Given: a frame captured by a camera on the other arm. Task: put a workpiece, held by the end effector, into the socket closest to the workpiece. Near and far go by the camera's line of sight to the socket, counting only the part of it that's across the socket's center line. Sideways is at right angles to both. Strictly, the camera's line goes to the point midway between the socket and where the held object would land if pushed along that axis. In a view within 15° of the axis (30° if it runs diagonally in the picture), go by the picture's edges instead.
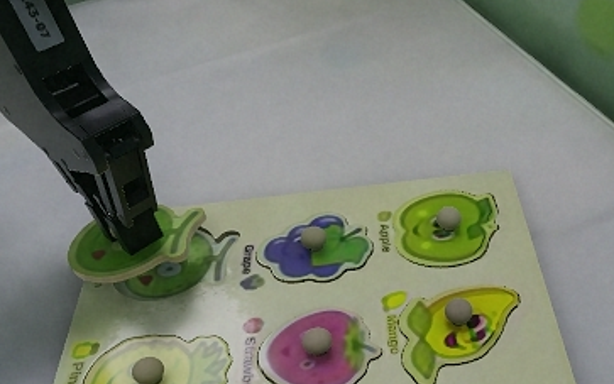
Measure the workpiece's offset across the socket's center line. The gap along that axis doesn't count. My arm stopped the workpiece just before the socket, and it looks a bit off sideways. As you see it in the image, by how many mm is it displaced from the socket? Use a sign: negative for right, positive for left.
+11.6 mm
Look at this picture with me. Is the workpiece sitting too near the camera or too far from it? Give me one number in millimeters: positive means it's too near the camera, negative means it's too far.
+2.7 mm
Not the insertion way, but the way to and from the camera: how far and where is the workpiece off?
2.7 mm too close to the camera
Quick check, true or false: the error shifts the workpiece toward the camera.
True
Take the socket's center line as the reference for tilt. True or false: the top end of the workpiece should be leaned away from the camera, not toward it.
False
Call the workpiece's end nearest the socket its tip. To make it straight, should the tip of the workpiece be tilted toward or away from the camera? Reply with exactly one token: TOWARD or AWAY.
AWAY
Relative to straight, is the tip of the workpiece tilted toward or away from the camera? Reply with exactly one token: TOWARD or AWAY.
TOWARD
